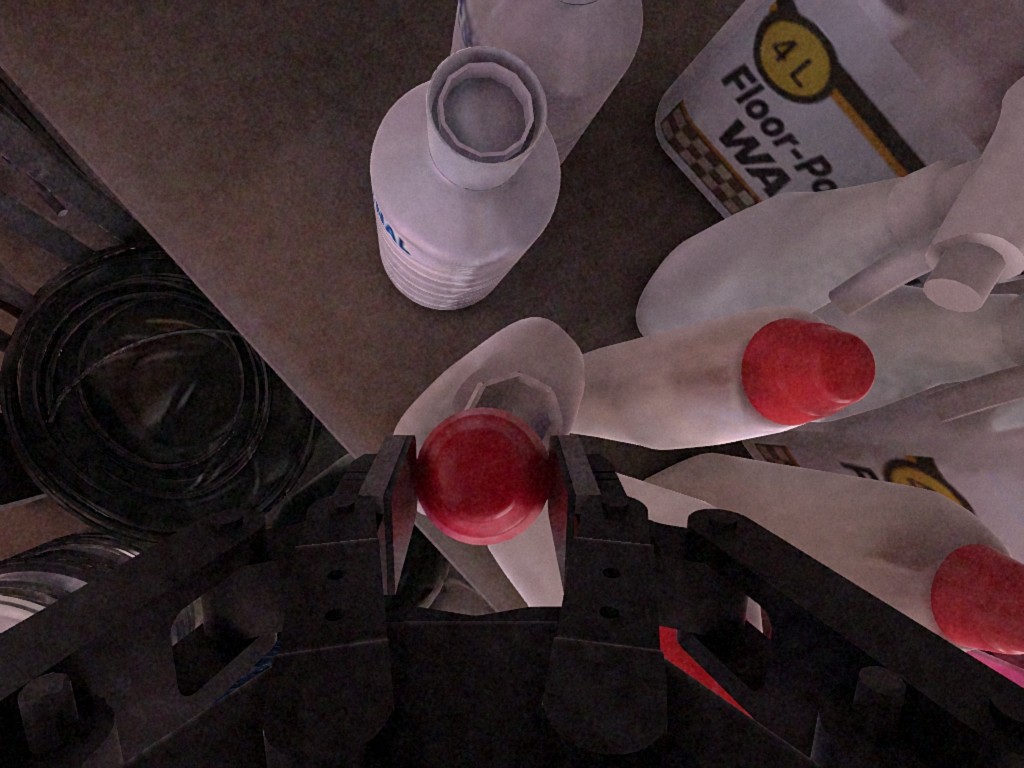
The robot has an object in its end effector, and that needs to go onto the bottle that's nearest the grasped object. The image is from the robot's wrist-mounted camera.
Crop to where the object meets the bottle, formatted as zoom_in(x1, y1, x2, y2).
zoom_in(340, 320, 660, 640)
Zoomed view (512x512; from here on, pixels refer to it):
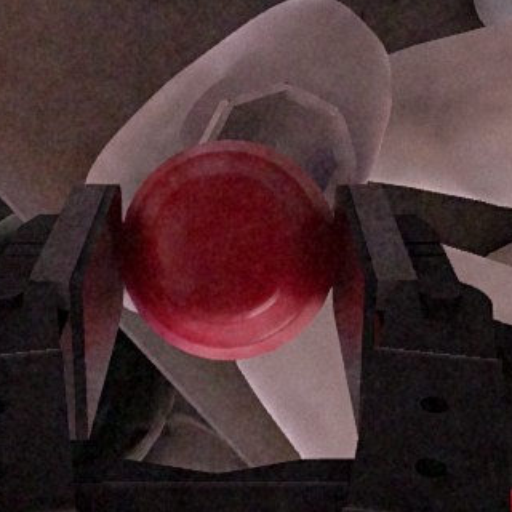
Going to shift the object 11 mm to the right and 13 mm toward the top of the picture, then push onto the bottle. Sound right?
Not yet. Swing the object's tail end 9° to the right and 7° toward the bottom of the picture, pivoting on its leading end. Then make that move, and guide it straight on.
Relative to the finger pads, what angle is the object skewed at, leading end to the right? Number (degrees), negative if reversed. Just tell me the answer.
1
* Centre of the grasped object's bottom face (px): (229, 248)
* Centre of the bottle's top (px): (280, 161)
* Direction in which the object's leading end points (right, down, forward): [-0.01, 0.14, 0.99]
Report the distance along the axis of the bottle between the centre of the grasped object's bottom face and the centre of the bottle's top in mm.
Hard to tell from nearly end-on: about 11 to 30 mm. A look from the side would help.
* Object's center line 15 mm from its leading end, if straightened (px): (242, 260)
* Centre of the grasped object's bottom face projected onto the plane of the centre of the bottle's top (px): (219, 239)
